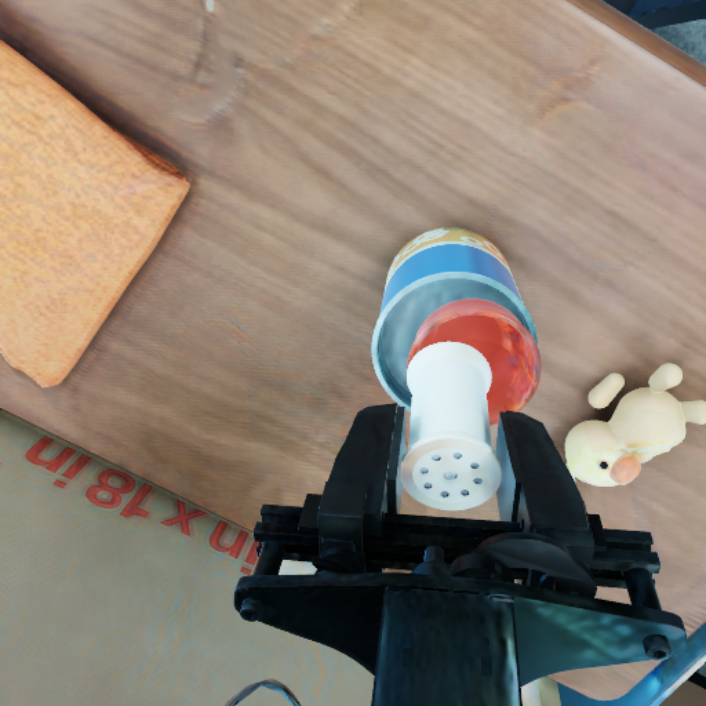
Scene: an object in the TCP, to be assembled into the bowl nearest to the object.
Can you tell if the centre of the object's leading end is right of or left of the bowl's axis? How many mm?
8.7 mm left
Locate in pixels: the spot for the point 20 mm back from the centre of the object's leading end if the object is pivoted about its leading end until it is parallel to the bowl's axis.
(450, 403)
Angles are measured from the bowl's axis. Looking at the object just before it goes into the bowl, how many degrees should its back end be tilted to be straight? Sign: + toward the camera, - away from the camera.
+9°
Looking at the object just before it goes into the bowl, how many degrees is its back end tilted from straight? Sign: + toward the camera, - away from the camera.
-9°
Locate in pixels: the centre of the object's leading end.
(448, 376)
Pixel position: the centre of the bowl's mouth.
(473, 371)
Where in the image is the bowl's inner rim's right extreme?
(535, 366)
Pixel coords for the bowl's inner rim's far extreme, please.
(478, 424)
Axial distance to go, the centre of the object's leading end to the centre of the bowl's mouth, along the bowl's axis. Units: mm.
3.0 mm
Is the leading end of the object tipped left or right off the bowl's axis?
Right
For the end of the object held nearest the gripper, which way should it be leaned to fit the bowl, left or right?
right
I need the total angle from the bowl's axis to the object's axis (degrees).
10
